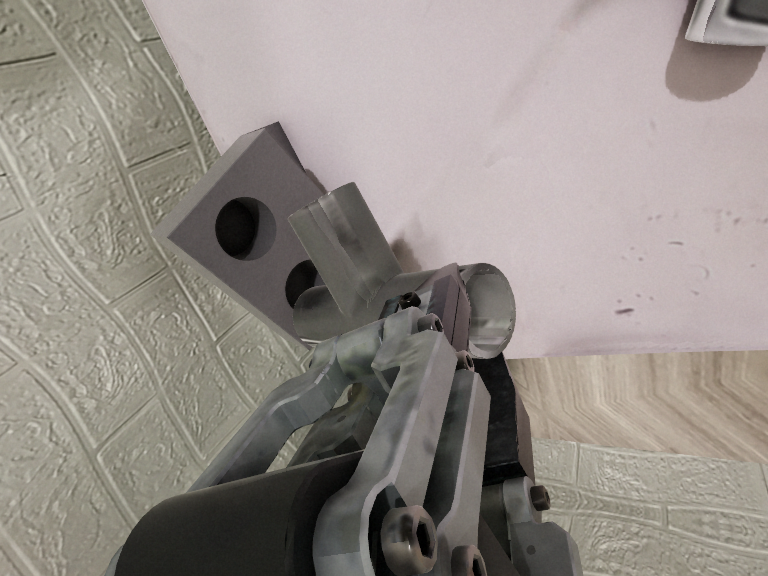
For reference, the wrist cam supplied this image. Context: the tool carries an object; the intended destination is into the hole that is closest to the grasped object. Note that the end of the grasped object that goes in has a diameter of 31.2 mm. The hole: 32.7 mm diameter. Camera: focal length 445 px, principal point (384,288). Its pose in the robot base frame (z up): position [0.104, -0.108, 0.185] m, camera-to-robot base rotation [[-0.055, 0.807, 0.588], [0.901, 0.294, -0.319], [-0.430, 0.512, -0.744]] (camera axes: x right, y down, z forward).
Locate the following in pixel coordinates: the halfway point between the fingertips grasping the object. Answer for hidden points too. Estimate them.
(466,301)

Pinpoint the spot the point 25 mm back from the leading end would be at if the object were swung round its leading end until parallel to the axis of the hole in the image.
(348,326)

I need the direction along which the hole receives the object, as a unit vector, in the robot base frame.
[0.38, -0.86, -0.36]

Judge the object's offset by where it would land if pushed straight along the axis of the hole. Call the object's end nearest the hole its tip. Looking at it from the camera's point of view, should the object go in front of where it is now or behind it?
behind

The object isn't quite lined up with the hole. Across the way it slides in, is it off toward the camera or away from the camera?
toward

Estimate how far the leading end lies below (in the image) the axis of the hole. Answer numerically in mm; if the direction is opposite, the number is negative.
13.7

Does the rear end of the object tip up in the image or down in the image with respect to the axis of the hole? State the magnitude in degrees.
up, 11°

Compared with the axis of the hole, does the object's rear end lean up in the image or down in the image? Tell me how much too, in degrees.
up, 11°

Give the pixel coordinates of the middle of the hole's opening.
(310,287)

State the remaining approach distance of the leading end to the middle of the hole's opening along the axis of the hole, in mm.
32.1 mm

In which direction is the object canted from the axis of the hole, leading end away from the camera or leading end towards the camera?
away

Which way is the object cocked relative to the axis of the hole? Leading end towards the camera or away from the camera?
away

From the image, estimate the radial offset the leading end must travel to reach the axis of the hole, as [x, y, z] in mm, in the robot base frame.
[-5.0, 4.2, -15.4]

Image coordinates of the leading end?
(319,316)

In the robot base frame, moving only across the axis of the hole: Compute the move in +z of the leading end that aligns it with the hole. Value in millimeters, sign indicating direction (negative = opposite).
-15.4

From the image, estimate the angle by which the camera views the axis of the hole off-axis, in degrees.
32°

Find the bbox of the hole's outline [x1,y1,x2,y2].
[285, 259, 334, 315]

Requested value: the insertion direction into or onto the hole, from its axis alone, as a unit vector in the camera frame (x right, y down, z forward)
[-0.64, -0.13, 0.76]

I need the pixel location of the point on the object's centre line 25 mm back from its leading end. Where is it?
(347,315)

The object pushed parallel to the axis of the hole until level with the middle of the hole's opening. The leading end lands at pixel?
(289,306)

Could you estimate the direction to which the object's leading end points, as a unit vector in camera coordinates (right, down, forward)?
[-0.62, 0.07, 0.78]

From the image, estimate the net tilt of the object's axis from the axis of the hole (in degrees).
12°
